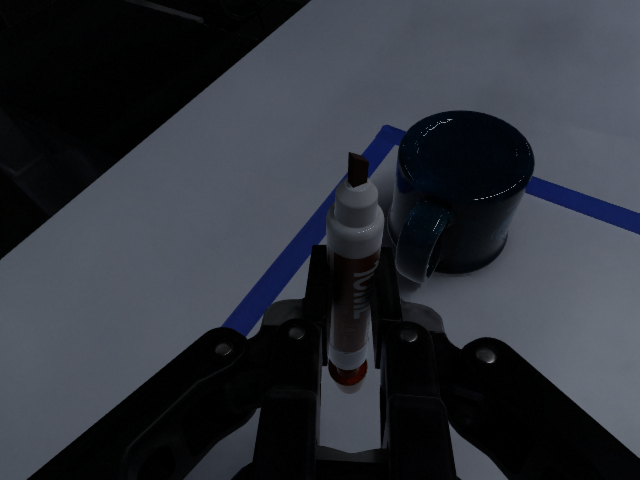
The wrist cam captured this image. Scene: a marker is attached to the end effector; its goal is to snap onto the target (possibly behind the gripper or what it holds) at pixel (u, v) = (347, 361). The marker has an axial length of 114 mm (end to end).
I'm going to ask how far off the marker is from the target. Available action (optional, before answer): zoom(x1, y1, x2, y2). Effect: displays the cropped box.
zoom(300, 300, 400, 400)
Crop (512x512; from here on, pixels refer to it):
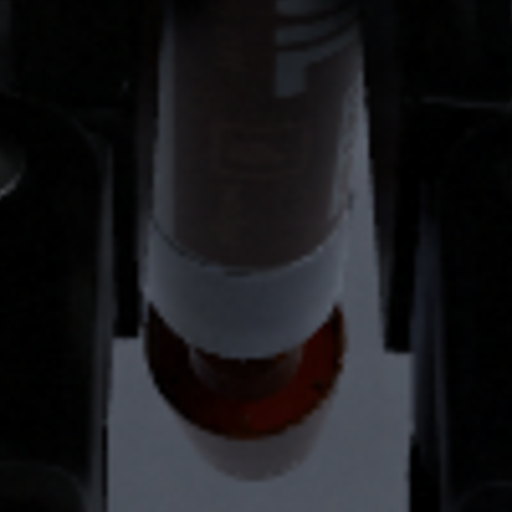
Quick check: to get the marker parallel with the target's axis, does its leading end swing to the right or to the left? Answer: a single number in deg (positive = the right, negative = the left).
+5
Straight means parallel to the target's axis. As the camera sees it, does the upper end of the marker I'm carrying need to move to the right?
No
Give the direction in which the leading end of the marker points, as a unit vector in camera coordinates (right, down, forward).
[0.02, 0.65, 0.76]
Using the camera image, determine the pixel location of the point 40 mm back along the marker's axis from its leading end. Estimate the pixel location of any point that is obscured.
(256, 30)
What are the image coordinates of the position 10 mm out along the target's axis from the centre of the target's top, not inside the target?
(237, 279)
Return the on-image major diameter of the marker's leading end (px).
201 px
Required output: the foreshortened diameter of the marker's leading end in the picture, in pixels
185 px
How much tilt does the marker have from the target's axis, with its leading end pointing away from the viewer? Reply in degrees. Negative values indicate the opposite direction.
-5
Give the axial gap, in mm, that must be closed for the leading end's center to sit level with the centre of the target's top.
6.1 mm
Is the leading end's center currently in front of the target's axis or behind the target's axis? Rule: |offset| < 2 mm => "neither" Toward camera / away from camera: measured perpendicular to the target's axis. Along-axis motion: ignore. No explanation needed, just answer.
behind
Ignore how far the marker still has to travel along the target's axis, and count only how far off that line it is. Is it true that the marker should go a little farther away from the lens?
No
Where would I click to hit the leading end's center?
(242, 264)
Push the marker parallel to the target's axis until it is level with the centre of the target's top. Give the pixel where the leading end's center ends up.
(245, 288)
